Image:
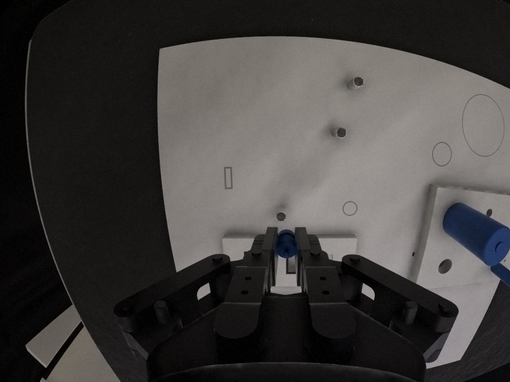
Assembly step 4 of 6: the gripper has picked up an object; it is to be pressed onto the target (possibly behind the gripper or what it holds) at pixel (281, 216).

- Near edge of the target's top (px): (281, 211)
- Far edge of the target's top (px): (281, 221)
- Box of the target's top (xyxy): [275, 211, 286, 221]
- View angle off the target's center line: 19 deg
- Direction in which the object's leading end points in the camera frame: [-0.03, -0.48, 0.88]
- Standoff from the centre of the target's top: 25.7 mm
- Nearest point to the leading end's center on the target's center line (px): (281, 229)
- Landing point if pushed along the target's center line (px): (285, 223)
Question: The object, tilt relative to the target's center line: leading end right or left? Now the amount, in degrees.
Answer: Right, 2 deg
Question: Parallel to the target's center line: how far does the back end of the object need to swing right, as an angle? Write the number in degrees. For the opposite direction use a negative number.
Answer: +2
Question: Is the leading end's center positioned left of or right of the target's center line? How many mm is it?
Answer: Right, 3.5 mm
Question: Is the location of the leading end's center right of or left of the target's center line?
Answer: Right
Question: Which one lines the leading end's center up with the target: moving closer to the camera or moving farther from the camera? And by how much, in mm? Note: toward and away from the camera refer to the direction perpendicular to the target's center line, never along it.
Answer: Closer, 5.7 mm
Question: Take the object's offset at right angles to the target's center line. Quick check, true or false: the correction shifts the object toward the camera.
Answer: True
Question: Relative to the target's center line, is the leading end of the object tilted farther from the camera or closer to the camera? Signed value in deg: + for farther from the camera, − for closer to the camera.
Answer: -6
